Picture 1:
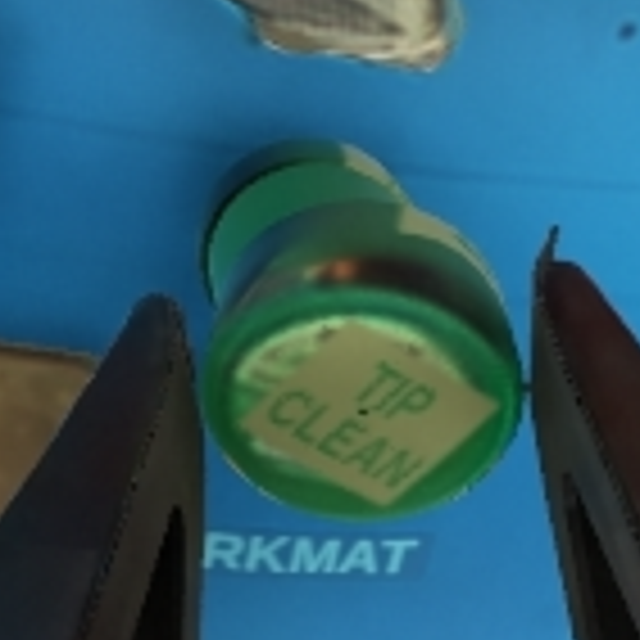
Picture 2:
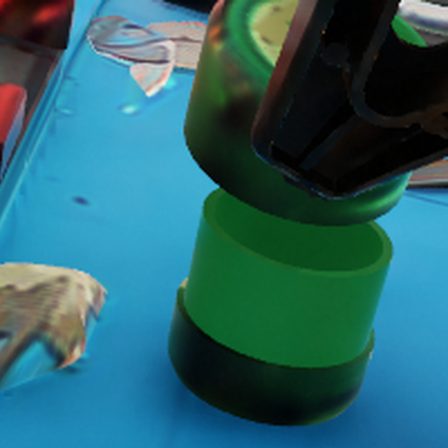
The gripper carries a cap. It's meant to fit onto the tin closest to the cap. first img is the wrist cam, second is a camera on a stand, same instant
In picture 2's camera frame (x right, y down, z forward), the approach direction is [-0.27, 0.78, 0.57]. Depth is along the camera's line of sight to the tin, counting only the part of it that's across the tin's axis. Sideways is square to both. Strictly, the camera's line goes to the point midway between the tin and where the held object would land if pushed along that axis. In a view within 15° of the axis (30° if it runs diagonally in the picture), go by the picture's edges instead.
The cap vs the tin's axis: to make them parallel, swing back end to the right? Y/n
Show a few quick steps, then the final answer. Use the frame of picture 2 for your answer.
Leading end at (296, 151)
10 mm back along its center line: (316, 86)
If it were straight, that would be at (314, 79)
The difference has a component of 3.6 px to the right
At about 7.99 px/mm, that's 3.6 / 7.99 = 0.5 mm
Its back end leans asin(0.5 / 10) = 3° that way, so its leading end points to the left
So: No

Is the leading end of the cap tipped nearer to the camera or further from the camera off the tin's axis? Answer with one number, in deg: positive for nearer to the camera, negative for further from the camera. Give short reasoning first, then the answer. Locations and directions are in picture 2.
If it were straight, the cap would be seen about 68° from end-on
It's seen about 56° from end-on
Its back end leans 68 - 56 = 12° nearer to the camera, so its leading end points further from the camera
So: -12

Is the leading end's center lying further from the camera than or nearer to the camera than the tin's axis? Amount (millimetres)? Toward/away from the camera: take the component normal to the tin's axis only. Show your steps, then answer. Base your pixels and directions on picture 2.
Picture 2: leading end at (296, 151), tin at (299, 227)
Picture 1: leading end at (361, 327), tin at (335, 307)
Let g be the gap along the axis, d the offset away from picture 2's camera, and s the offset to the right in picture 2
s ≈ -2.7 mm
In picture 2 it looks 9.3 mm out along the axis: 0.91 g + 0.42 d = 9.3
In picture 1 it looks 1.5 mm across the axis (right is positive): 0.84 d - 0.54 s = 1.5
Solving: g = 10.2 mm, d = 0.0 mm
So: 0.0 mm

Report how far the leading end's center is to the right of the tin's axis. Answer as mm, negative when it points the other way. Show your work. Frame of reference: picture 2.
Leading end at (296, 151), tin at (299, 227)
Gap along the axis ≈ 10.2 mm
Pushed straight on, it lands at (280, 221)
Its miss has a component of 20.0 px to the left
Scale that way ≈ 7.51 px/mm
Offset = 20.0 / 7.51 = 2.7 mm
So: -2.7
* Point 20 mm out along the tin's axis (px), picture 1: (376, 394)
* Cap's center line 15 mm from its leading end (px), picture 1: (363, 400)
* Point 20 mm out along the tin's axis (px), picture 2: (334, 86)
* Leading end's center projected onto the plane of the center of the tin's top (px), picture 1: (341, 287)
